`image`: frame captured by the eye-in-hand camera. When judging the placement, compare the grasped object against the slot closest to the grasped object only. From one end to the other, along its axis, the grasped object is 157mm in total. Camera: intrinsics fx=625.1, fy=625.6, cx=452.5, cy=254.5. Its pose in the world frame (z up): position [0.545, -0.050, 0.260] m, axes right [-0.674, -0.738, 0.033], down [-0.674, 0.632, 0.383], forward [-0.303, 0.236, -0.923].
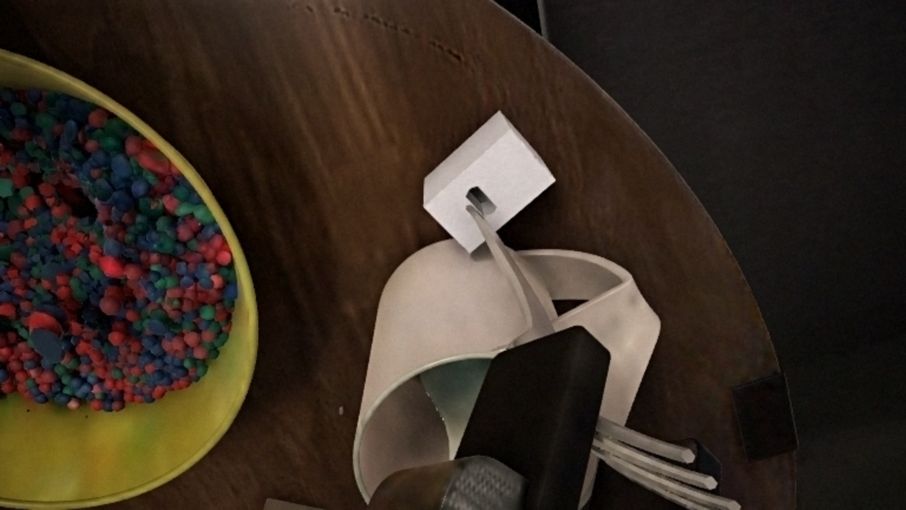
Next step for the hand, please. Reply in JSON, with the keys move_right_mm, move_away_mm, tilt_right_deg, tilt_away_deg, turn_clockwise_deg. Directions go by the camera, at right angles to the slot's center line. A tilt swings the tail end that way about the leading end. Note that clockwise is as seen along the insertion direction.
{"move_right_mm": 3.0, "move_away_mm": -3.1, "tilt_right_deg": -6, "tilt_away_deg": 2, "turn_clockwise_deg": 0}
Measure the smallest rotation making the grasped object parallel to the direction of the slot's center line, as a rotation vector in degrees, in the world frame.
[-6, 1, 0]
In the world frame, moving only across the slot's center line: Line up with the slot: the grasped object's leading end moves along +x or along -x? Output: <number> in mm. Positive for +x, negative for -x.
1
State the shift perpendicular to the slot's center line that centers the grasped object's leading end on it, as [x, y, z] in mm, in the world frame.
[1.2, -4.1, 0.0]
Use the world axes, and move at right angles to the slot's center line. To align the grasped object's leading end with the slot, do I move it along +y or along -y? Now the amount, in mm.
-y, 4 mm
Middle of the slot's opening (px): (481, 201)
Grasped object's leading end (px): (475, 214)
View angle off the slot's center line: 18°
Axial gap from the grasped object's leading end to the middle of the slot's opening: 3 mm
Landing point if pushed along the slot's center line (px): (475, 211)
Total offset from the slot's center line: 4 mm
